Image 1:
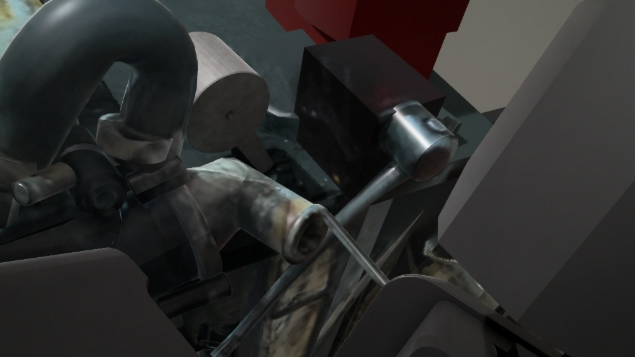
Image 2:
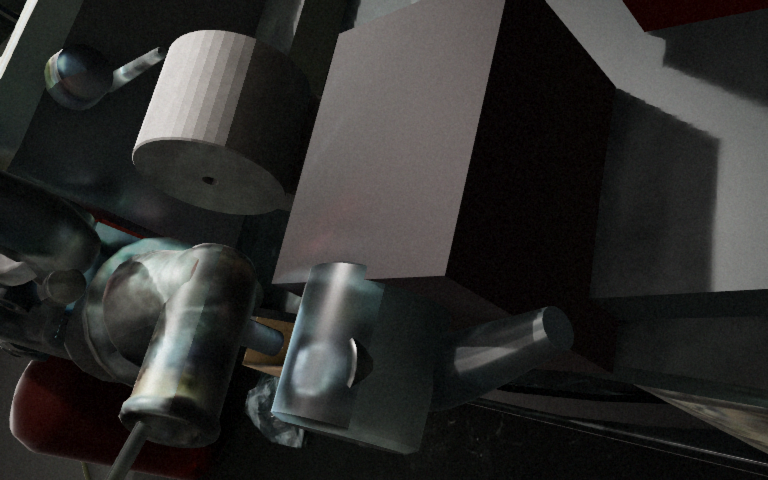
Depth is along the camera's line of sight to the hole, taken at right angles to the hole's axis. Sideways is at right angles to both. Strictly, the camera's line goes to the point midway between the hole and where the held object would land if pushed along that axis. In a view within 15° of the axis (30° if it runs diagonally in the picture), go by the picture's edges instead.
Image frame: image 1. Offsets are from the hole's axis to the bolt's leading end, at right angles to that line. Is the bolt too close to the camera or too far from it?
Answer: Too far

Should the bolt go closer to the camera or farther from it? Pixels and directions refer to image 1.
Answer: Closer

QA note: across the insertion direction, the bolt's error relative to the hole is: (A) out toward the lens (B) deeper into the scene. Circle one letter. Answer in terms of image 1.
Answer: B

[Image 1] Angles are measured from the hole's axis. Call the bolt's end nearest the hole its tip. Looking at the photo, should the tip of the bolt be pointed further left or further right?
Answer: It should be pointed further left.

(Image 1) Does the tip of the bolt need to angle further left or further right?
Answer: Further left

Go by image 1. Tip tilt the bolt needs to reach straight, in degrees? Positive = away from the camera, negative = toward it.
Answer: -14°

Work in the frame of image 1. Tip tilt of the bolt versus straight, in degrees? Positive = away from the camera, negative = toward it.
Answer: +14°
